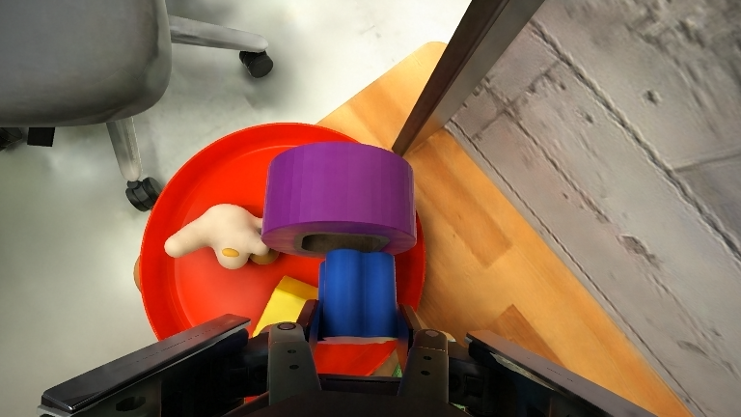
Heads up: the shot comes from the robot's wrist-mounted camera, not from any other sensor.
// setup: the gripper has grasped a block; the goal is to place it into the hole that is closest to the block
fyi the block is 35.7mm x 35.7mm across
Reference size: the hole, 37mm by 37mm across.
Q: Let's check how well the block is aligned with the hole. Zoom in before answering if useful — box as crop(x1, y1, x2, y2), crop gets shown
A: crop(250, 180, 430, 360)
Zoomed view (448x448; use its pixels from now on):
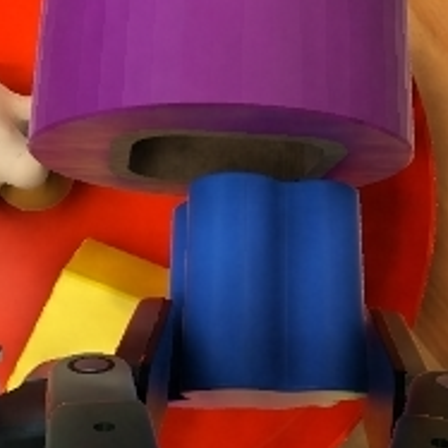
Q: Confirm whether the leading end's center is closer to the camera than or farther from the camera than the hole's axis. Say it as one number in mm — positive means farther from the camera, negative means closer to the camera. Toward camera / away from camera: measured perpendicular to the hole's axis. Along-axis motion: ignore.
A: 14.9
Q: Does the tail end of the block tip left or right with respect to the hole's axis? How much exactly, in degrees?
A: 0 deg
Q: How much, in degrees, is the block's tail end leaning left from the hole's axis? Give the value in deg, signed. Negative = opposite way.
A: 0
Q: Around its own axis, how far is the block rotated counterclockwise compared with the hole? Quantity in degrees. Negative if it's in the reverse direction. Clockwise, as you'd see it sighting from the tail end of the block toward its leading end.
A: -6
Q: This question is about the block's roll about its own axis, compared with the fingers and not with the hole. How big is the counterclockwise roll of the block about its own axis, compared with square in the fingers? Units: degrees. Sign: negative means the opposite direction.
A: -15
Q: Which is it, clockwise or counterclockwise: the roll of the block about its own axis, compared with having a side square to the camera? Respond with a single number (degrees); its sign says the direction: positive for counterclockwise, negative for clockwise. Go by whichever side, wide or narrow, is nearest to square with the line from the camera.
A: -16
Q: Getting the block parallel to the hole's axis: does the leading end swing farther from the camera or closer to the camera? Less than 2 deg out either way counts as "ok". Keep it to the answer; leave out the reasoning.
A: Closer
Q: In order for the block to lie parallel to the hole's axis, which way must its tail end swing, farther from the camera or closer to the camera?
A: Farther
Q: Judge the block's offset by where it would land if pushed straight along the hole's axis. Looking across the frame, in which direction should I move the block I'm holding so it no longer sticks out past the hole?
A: To the left.
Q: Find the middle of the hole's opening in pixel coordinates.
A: [223, 162]
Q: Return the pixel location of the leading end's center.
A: [263, 202]
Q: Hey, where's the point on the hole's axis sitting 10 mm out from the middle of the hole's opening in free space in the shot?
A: [222, 212]
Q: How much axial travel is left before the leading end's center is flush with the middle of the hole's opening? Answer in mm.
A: 5.1 mm
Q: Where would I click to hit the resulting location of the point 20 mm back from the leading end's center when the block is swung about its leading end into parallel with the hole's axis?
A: [262, 298]
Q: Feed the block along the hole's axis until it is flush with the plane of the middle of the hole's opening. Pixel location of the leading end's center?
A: [264, 178]
